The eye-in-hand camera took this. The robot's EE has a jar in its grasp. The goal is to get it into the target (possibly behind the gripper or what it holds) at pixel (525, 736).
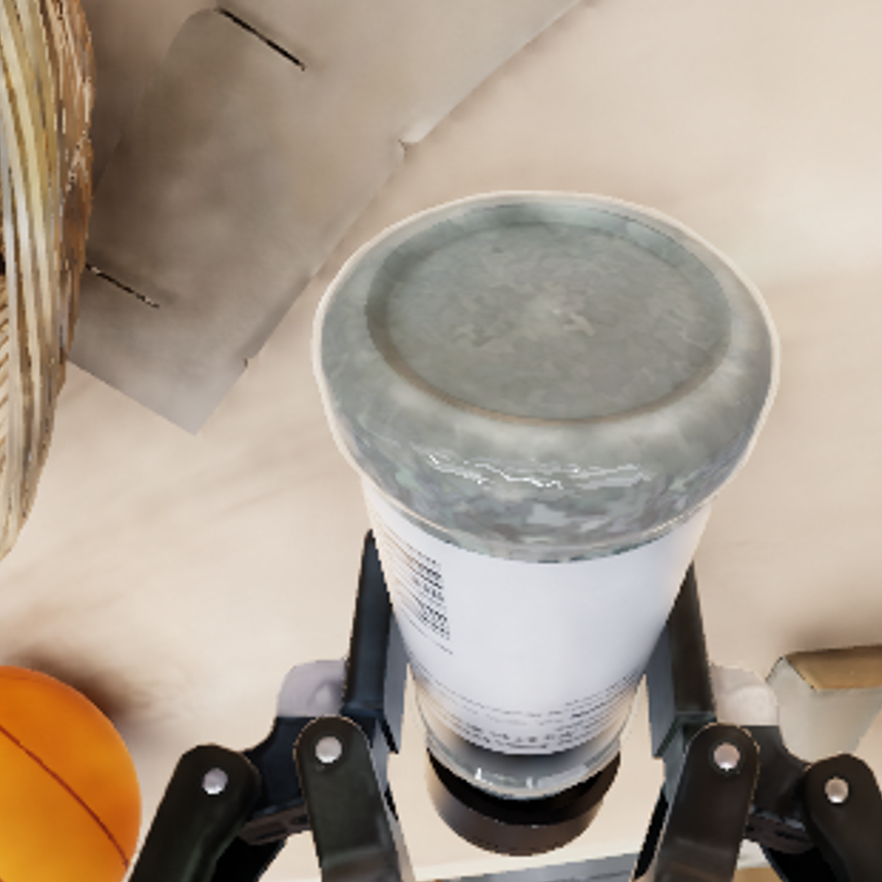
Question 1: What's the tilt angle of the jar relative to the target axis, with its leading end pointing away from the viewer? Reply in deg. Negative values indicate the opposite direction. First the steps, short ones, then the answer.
Leading end at (522, 716)
50 mm back along its center line: (528, 619)
If it were straight, that would be at (559, 569)
The difference has a component of 49.5 px toward the viewer
At about 3.89 px/mm, that's 49.5 / 3.89 = 12.7 mm
Its back end leans asin(12.7 / 50) = 15° that way, so its leading end points away from the viewer
Final answer: 15

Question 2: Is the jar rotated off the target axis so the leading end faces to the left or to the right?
right

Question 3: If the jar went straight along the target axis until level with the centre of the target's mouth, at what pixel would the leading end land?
(517, 736)
